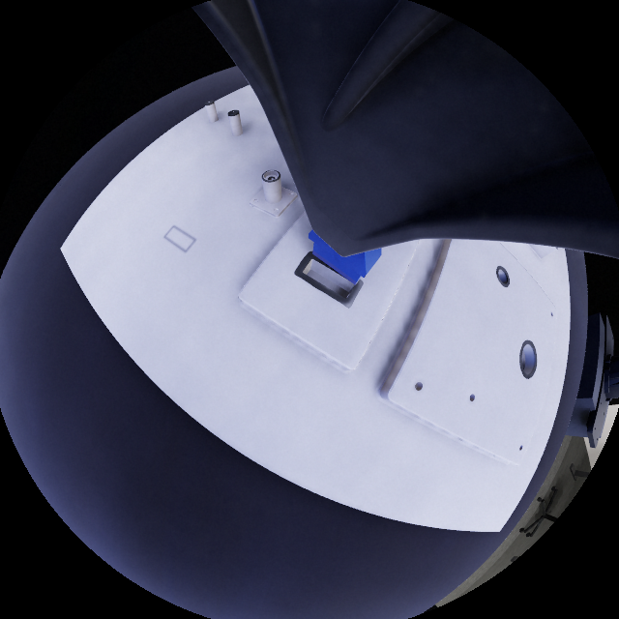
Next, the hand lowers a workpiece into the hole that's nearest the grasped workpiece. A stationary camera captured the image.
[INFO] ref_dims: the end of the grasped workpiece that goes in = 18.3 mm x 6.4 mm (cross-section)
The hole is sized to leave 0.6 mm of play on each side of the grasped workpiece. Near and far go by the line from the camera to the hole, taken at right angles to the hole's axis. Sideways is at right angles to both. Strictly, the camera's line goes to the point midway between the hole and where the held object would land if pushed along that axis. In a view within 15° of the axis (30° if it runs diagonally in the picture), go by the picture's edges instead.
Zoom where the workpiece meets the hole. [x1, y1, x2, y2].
[260, 200, 380, 320]
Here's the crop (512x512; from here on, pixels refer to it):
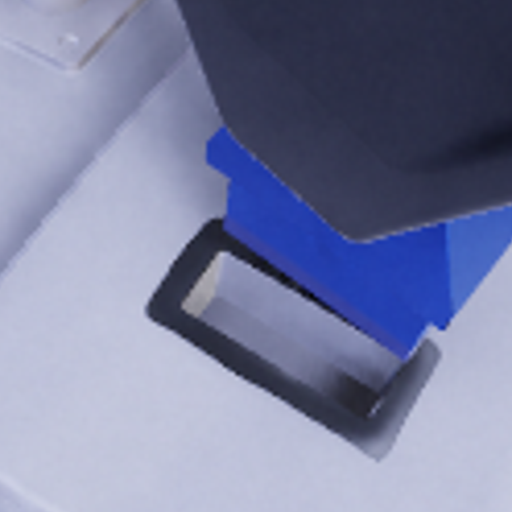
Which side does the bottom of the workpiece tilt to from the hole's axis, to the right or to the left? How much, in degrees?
1° right
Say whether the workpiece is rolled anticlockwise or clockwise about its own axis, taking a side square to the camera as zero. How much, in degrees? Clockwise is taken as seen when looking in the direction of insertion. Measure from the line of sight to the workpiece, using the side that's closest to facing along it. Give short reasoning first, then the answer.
Across its bottom, its midline runs from (247, 204) to (427, 335)
Square to the camera, that would run from (229, 230) to (442, 306)
So it's rolled about 19° clockwise
So: 19° clockwise
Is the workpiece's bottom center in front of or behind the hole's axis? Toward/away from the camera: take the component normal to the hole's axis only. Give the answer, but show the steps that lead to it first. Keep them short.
Bottom at (335, 267), hole at (294, 331)
Gap along the axis ≈ 7.7 mm
Pushed straight in, it lands at (320, 305)
Its miss has a component of 32.9 px away from the viewer
Scale that way ≈ 10.32 px/mm
Offset = 32.9 / 10.32 = 3.2 mm
So: Behind
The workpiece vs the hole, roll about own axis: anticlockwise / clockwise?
Clockwise
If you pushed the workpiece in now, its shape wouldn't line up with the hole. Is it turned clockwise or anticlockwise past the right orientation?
It's turned clockwise past it.
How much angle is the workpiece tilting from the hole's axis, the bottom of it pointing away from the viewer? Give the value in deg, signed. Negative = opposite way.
-3
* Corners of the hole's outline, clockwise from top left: (223, 243), (409, 356), (368, 424), (177, 306)
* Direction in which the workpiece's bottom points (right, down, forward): [-0.05, 0.30, 0.95]
